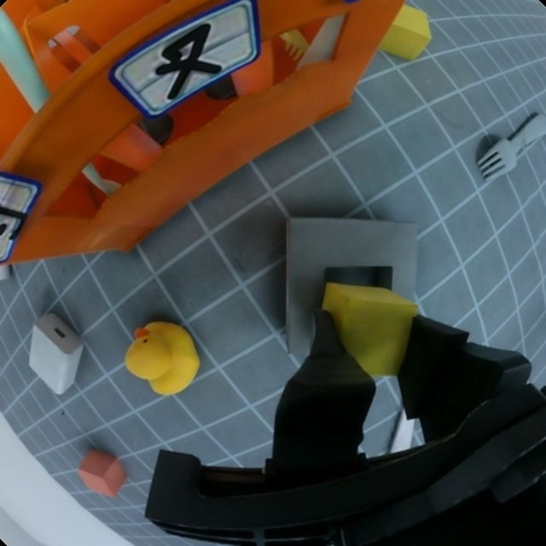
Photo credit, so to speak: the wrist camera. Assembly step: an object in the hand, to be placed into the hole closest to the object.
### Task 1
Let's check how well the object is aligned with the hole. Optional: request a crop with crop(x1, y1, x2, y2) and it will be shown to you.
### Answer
crop(230, 230, 400, 400)
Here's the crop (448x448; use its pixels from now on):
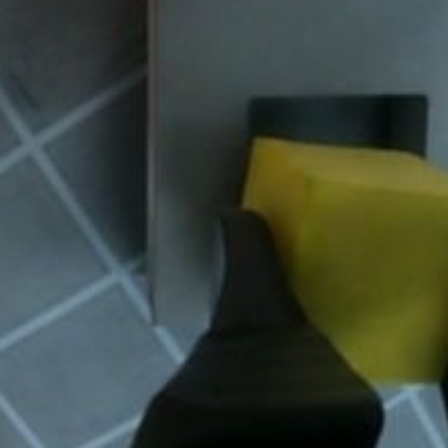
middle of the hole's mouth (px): (337, 190)
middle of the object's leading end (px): (318, 227)
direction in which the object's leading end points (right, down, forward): [-0.01, -0.14, 0.99]
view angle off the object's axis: 25°
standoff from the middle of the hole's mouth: 2.5 mm
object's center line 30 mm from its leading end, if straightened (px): (366, 277)
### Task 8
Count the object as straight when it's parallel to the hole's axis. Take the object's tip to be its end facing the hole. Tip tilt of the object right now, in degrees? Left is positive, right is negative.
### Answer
+2°
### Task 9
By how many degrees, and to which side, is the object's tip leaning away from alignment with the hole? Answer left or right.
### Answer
2 degrees, left
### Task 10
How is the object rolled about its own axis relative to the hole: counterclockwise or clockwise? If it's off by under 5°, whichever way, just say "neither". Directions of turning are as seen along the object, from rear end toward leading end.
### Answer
clockwise
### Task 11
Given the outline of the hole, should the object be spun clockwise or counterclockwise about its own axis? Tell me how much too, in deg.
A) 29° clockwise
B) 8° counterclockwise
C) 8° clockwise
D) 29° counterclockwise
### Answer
B
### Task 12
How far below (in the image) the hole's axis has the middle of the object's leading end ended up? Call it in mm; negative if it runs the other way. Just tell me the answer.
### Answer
+7.0
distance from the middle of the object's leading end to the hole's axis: 8.3 mm
